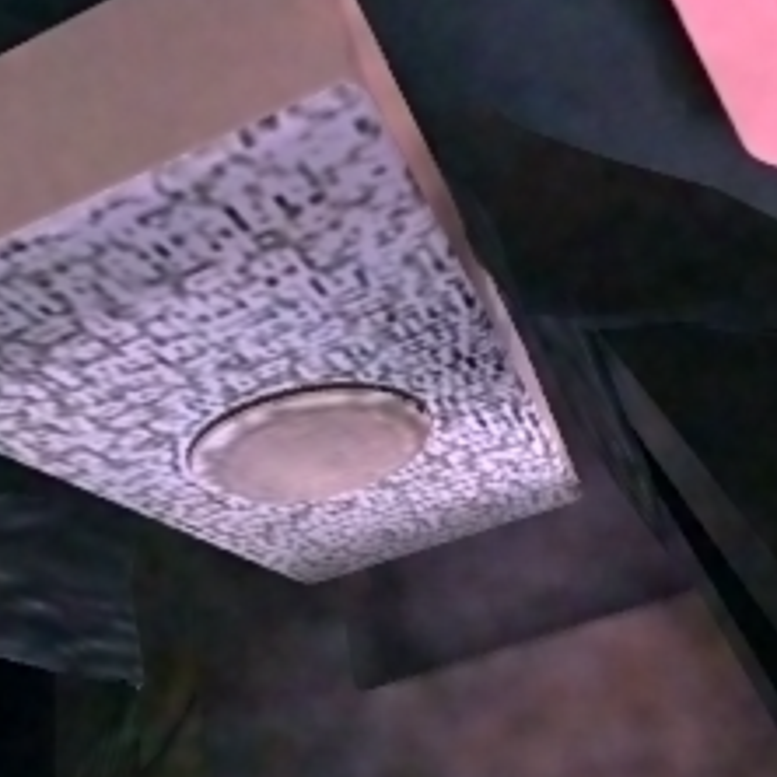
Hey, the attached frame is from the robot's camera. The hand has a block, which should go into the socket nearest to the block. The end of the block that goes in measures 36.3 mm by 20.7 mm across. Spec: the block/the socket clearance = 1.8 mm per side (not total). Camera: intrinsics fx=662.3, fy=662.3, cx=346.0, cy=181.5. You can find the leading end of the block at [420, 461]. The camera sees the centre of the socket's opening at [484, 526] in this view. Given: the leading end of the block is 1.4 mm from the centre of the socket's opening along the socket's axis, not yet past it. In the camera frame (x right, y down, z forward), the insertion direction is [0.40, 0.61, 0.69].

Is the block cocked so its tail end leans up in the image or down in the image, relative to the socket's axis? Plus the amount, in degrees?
0°

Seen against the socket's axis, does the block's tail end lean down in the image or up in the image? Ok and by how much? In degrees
0°

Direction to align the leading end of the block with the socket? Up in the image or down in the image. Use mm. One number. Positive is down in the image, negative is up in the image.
8.3

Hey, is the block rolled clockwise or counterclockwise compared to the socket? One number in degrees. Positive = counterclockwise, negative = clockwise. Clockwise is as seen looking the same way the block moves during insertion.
-1

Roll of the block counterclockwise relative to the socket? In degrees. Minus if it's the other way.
-1

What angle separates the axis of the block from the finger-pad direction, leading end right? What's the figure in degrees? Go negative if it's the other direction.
0

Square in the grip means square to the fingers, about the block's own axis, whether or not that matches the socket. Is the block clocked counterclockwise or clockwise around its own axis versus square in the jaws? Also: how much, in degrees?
clockwise, 2°

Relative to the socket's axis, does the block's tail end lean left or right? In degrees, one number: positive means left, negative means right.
-1

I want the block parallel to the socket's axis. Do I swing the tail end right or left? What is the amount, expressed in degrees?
left, 1°

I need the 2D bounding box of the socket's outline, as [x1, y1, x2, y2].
[323, 379, 701, 694]

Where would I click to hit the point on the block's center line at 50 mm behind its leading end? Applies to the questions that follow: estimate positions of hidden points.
[226, 264]

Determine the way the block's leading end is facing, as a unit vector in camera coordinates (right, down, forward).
[0.39, 0.61, 0.69]

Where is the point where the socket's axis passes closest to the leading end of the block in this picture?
[481, 523]

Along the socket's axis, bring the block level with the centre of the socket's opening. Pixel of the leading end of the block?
[424, 464]
